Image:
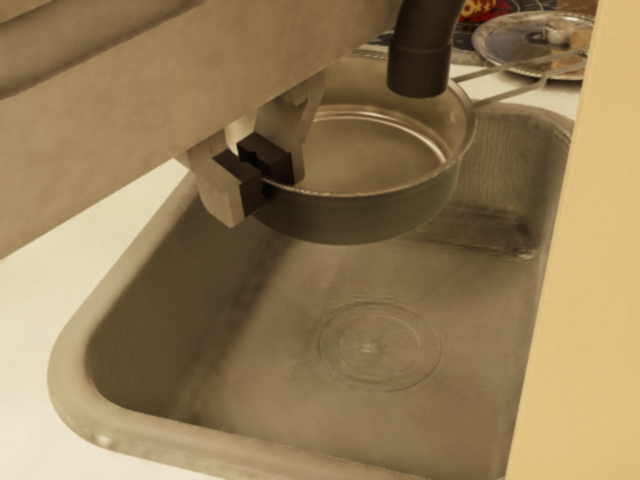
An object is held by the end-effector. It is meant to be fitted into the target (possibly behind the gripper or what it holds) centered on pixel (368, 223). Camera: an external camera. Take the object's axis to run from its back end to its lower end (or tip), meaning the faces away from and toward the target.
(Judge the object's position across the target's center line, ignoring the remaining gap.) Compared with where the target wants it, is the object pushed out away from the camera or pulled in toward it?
Pushed out
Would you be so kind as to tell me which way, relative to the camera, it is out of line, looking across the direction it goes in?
Away from the camera
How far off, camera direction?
2.9 mm too far from the camera.
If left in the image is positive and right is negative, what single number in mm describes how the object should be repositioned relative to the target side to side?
-9.7 mm
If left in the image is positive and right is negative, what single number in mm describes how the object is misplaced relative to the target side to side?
+9.7 mm
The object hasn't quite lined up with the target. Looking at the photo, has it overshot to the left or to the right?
It has overshot to the left.
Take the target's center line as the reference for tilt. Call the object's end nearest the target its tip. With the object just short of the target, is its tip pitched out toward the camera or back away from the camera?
Back away from the camera
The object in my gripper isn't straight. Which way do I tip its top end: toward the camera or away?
Away from the camera.
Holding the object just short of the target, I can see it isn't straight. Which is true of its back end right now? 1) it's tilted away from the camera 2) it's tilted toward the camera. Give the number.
2
